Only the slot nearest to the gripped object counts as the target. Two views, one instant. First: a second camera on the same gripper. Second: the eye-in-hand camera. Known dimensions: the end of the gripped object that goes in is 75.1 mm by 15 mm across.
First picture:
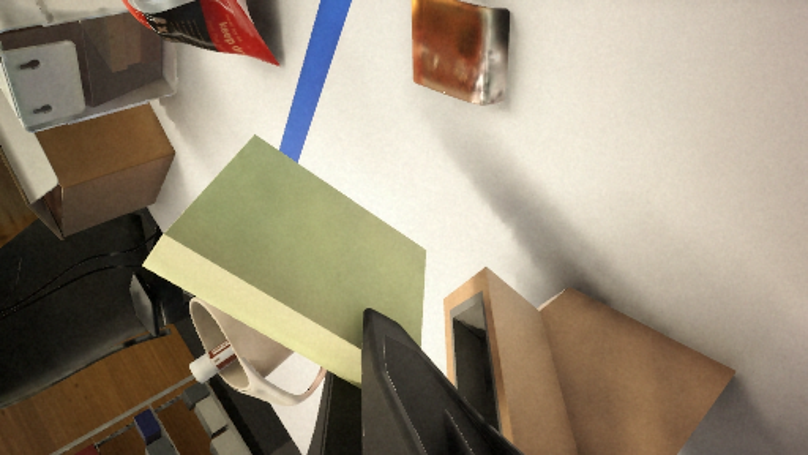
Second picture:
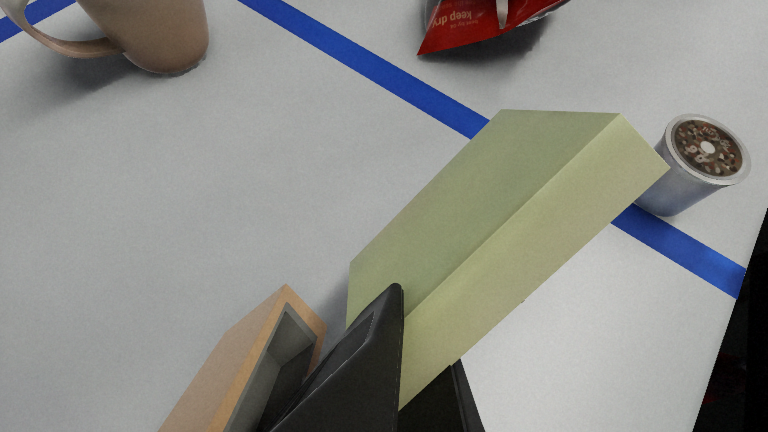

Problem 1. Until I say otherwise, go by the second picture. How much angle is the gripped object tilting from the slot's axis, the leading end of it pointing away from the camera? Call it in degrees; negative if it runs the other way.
-2
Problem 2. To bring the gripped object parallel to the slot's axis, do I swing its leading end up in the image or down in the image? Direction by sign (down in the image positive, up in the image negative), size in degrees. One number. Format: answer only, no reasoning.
-5
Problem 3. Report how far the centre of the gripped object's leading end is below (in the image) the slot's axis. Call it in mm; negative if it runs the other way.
-0.3
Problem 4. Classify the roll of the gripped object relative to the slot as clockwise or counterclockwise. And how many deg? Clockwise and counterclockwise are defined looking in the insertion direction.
1° counterclockwise
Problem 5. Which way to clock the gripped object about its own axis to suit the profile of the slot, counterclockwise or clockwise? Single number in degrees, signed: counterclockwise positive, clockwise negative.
-1
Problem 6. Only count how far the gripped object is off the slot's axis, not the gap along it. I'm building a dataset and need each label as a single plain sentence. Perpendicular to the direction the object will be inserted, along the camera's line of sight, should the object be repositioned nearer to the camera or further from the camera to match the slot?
It should be repositioned nearer to the camera.
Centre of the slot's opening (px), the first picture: (473, 377)
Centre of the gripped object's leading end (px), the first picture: (410, 315)
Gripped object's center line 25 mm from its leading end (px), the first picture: (352, 275)
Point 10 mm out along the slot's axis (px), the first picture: (454, 363)
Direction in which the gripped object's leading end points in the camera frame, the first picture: [0.77, 0.58, 0.26]
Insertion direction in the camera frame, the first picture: [0.73, 0.59, 0.35]
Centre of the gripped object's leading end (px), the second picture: (363, 321)
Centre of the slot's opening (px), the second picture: (275, 389)
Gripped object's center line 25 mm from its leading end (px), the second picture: (424, 266)
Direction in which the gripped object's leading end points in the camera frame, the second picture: [-0.72, 0.68, 0.13]
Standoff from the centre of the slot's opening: 33.3 mm
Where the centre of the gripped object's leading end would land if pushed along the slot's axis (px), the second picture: (283, 382)
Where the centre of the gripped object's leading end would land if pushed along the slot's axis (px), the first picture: (475, 364)
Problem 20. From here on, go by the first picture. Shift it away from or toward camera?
Toward
